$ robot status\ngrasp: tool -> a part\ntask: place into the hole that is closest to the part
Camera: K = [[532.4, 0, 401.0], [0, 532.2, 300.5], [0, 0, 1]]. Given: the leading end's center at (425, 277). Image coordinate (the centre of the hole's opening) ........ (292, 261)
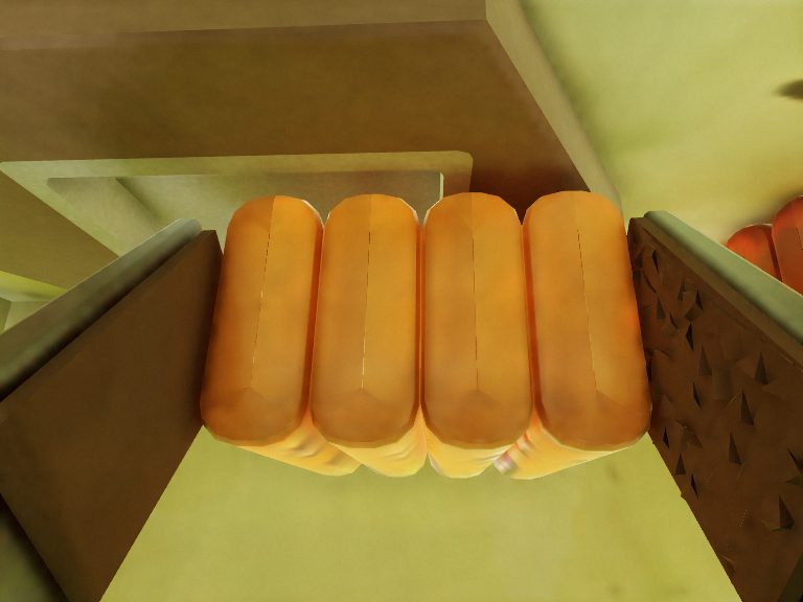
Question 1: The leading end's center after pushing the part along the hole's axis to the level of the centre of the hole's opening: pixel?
(425, 252)
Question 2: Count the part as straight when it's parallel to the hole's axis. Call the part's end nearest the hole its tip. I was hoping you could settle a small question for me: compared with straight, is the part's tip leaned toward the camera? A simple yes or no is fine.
No
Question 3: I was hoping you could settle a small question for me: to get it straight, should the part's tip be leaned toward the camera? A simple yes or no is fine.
Yes
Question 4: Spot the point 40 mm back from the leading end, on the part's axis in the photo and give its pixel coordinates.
(424, 467)
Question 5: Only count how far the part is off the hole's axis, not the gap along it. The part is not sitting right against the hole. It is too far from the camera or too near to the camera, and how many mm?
Too near to the camera, by 8.4 mm.
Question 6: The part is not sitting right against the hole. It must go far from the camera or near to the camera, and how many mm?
Far from the camera, by 8.4 mm.
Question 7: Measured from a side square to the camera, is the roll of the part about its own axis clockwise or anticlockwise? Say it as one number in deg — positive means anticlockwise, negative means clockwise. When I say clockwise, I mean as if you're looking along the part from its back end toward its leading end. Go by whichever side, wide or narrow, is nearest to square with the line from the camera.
1
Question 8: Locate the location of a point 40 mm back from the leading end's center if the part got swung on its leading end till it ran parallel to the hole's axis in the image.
(426, 467)
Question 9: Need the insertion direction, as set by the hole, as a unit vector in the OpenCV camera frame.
[0.01, -0.95, 0.32]
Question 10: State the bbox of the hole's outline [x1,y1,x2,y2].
[37, 169, 443, 311]
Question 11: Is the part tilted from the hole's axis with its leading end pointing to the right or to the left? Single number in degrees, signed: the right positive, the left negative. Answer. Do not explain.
1
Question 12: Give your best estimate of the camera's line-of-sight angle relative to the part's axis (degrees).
66 degrees
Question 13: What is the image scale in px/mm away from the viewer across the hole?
1.7
